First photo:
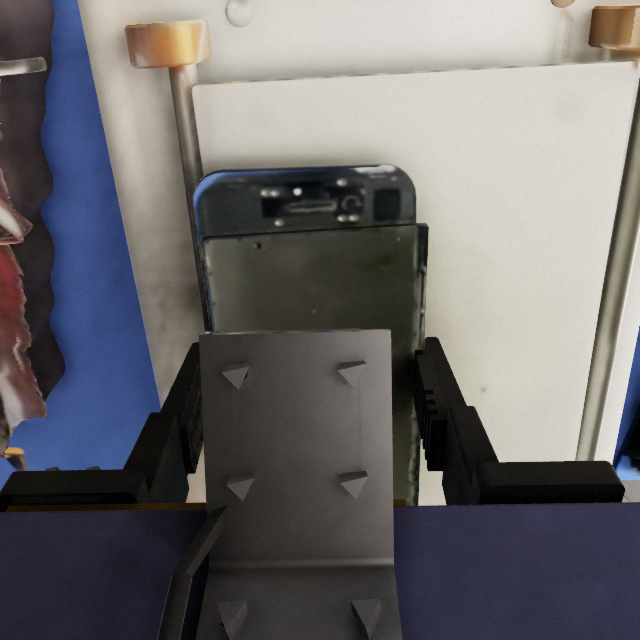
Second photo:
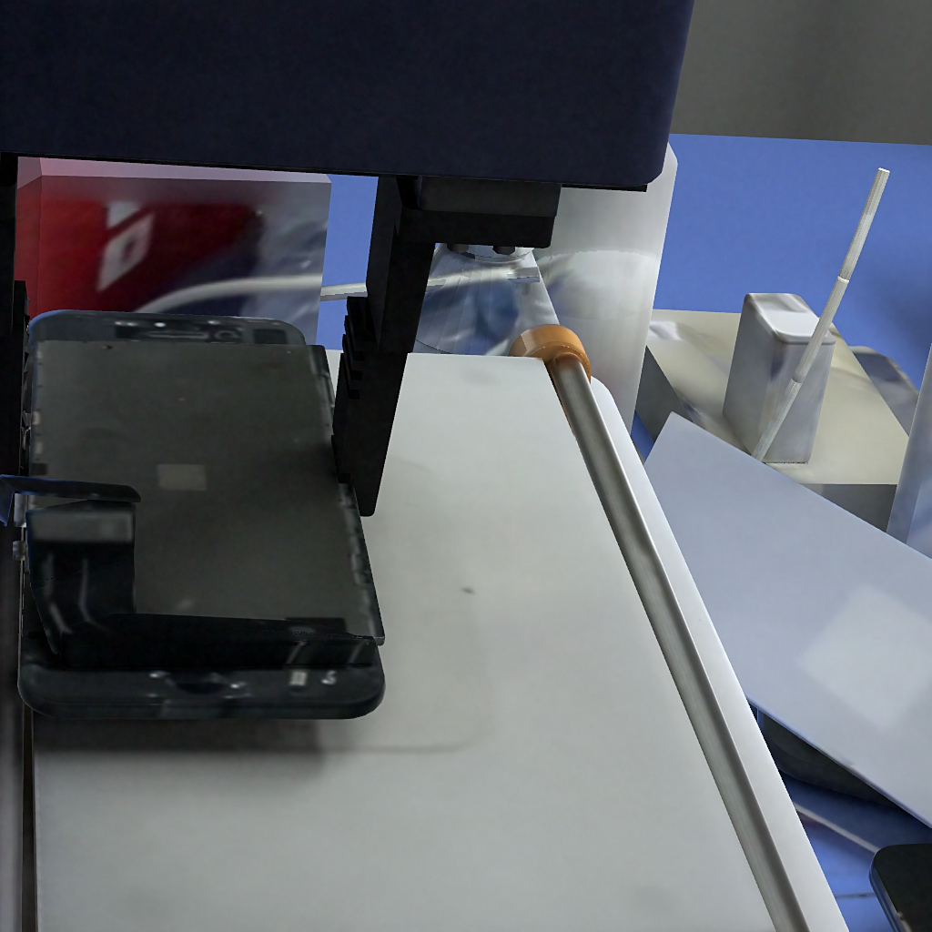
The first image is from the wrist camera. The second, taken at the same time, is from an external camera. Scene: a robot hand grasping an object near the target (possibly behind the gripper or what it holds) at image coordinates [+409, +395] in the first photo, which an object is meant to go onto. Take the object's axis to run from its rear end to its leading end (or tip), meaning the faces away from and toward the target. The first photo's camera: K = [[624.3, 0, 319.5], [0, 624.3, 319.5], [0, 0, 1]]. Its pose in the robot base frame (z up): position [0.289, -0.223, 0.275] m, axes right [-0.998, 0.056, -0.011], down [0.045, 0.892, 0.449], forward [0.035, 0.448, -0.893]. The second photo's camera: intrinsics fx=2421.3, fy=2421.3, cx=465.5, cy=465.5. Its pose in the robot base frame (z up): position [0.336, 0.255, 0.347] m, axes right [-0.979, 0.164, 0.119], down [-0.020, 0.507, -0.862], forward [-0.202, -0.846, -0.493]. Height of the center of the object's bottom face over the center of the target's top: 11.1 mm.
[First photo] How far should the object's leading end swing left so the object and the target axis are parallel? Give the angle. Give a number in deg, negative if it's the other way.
0

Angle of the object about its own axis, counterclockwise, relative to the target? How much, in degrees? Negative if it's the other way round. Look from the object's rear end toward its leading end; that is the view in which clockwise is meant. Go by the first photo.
-1

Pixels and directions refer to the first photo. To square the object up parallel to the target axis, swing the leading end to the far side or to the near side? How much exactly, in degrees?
Far side, 2°

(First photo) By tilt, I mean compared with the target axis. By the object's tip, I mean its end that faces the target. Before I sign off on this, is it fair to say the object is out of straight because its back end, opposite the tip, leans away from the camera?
Yes

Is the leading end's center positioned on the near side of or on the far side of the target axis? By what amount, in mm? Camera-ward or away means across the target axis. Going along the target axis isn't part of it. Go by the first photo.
Near side, 14.4 mm

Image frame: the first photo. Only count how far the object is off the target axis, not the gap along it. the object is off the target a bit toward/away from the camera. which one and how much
toward, 14.4 mm
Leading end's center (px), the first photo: (316, 384)
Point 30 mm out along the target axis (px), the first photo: (421, 456)
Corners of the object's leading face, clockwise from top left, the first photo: (185, 169), (425, 158), (412, 539), (241, 544)
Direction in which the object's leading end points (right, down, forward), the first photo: [0.01, -0.47, 0.88]
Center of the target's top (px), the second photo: (342, 591)
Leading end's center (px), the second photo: (183, 500)
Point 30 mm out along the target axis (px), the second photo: (358, 448)
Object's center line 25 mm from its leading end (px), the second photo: (192, 381)
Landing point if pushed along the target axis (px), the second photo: (179, 551)
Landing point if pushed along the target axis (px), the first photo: (317, 365)

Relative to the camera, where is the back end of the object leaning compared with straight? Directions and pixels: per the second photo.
Toward the camera

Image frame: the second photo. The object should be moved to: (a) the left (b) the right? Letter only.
b

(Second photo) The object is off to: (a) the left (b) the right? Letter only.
a
